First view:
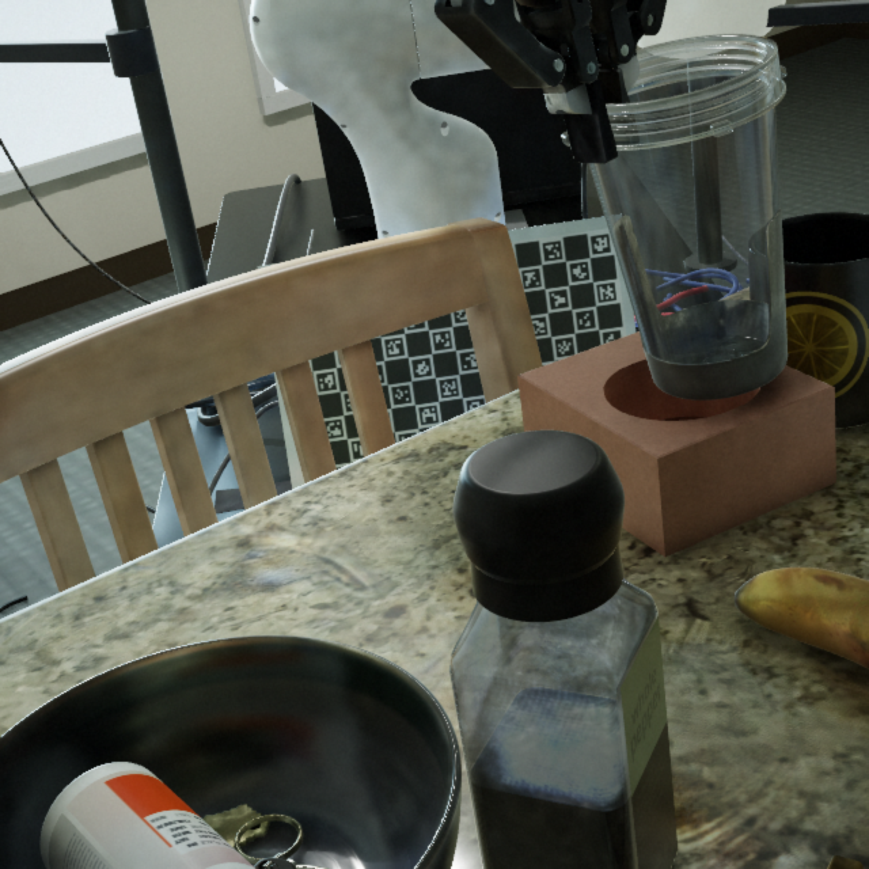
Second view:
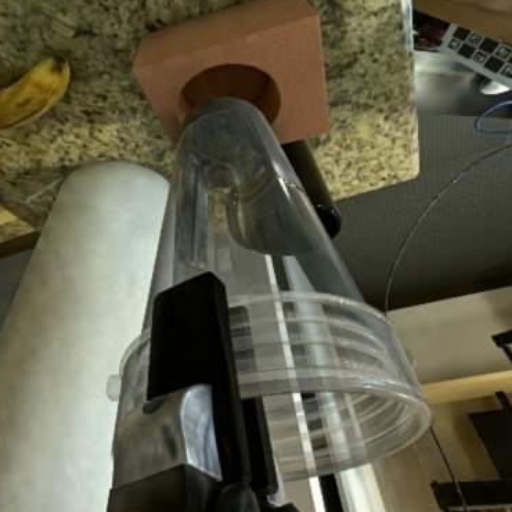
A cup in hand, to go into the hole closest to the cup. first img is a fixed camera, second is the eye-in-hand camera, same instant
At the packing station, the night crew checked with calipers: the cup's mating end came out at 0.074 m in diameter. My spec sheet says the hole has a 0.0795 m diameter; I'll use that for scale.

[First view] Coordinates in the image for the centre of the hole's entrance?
(681, 385)
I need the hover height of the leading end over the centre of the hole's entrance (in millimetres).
6.2 mm
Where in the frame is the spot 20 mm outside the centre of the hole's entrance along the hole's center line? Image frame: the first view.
(678, 350)
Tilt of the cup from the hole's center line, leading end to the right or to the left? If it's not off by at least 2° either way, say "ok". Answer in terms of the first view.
Right
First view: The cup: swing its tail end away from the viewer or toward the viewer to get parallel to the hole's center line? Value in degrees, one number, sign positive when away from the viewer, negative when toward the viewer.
1.7
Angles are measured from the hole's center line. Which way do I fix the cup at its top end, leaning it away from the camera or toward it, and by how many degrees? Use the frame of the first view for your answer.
Away from the camera, 1.7°
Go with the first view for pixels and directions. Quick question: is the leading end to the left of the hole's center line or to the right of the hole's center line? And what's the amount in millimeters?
Right, 20.1 mm
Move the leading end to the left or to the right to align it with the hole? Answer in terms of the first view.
Left
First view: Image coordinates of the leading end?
(720, 369)
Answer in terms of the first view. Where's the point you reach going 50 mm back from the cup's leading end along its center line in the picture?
(704, 281)
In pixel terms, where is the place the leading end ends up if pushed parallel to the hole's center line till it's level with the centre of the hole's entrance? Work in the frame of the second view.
(222, 127)
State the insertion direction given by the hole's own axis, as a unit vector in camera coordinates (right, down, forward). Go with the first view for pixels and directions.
[0.14, 0.88, 0.45]
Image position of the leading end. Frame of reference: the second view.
(223, 133)
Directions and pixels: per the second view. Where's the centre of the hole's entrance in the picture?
(228, 108)
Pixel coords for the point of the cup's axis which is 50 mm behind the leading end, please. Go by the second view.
(231, 182)
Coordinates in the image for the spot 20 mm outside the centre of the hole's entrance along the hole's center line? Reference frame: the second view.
(231, 126)
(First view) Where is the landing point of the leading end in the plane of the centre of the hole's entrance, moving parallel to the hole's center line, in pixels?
(720, 380)
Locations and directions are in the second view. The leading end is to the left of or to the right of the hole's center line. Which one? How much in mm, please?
Left, 7.0 mm
